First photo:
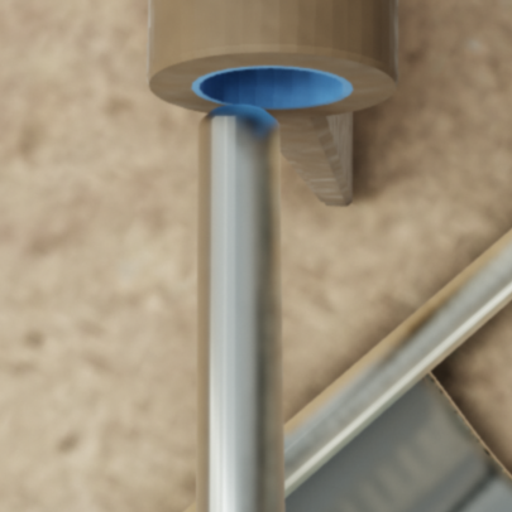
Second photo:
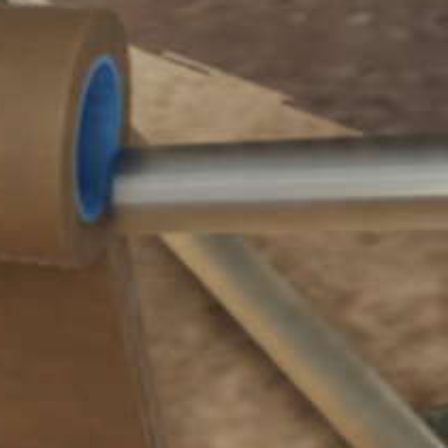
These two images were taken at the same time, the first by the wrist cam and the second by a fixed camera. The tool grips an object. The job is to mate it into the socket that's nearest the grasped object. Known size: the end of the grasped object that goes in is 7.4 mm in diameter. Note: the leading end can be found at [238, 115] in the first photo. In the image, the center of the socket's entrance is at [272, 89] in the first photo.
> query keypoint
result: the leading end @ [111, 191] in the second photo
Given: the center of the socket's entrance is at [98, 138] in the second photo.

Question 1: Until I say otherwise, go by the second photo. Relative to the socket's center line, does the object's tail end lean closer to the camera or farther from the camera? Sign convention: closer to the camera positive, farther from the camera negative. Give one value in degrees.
+4

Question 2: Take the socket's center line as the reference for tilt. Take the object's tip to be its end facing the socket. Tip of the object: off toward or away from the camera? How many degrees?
Away, 4°

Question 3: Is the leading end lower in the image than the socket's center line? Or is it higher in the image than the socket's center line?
lower

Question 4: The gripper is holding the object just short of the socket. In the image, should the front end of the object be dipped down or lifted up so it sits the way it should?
up

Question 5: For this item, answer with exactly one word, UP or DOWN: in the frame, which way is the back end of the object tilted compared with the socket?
UP
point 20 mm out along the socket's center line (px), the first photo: [270, 315]
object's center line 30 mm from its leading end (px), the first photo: [240, 449]
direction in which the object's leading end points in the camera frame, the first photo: [-0.01, -0.97, 0.24]
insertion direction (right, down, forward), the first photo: [0.01, -0.99, 0.11]
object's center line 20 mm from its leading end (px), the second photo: [356, 183]
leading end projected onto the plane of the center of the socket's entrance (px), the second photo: [92, 189]
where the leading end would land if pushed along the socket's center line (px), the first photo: [238, 98]
